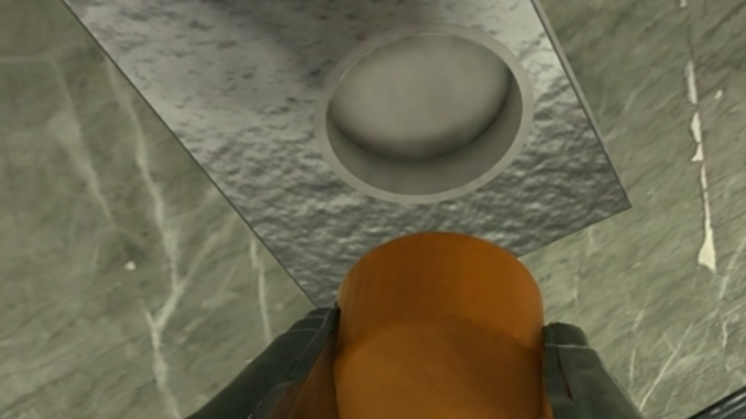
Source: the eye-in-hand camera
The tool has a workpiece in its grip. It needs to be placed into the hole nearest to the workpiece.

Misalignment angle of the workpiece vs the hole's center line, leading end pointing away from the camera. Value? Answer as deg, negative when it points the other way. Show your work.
Leading end at (439, 314)
10 mm back along its center line: (438, 367)
If it were straight, that would be at (450, 370)
The difference has a component of 4.8 px closer to the camera
At about 5.18 px/mm, that's 4.8 / 5.18 = 0.9 mm
Its back end leans asin(0.9 / 10) = 5° that way, so its leading end points farther from the camera
Answer: 5

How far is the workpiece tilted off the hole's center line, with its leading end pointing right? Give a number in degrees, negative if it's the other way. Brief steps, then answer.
Leading end at (439, 314)
10 mm back along its center line: (438, 367)
If it were straight, that would be at (450, 370)
The difference has a component of 11.2 px left
At about 7.84 px/mm, that's 11.2 / 7.84 = 1.4 mm
Its back end leans asin(1.4 / 10) = 8° that way, so its leading end points right
Answer: 8

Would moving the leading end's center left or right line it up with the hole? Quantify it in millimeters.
right, 3.6 mm

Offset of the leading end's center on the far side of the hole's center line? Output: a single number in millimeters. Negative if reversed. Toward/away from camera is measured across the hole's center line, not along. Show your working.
Leading end at (439, 314), hole at (425, 118)
Gap along the axis ≈ 35.1 mm
Pushed straight in, it lands at (410, 157)
Its miss has a component of 35.3 px farther from the camera
Scale that way ≈ 5.02 px/mm
Offset = 35.3 / 5.02 = 7.0 mm
Answer: 7.0

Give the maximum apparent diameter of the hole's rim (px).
198 px

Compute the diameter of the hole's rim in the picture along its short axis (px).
160 px

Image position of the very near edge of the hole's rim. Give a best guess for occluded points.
(409, 35)

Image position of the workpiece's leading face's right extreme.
(543, 303)

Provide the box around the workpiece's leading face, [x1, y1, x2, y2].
[335, 232, 543, 387]

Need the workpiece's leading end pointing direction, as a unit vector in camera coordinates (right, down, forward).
[-0.01, -0.56, 0.83]
